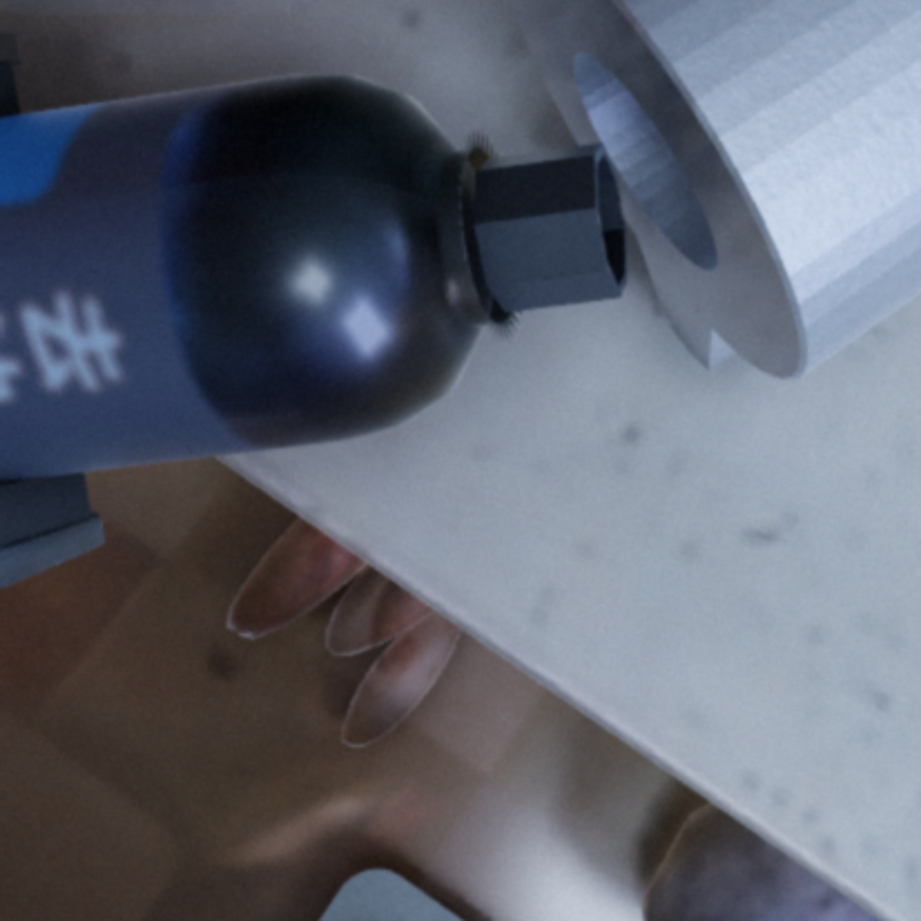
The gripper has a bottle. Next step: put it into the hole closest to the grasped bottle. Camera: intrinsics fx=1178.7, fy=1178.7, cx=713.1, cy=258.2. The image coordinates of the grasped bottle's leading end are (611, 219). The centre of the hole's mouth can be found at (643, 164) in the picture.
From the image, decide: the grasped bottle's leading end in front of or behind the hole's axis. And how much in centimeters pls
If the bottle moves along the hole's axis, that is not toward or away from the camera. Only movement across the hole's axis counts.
behind, 0.85 cm
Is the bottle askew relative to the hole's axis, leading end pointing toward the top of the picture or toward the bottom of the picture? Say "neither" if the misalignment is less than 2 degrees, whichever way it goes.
down
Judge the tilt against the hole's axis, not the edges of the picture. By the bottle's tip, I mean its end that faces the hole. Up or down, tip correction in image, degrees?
Up 24°
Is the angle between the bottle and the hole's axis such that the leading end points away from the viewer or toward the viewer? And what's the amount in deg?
toward, 21 degrees
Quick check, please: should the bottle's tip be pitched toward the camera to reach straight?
No
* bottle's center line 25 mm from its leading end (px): (429, 243)
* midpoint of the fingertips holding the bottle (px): (29, 295)
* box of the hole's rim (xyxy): [573, 53, 717, 270]
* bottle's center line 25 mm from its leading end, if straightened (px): (449, 323)
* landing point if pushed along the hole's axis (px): (647, 196)
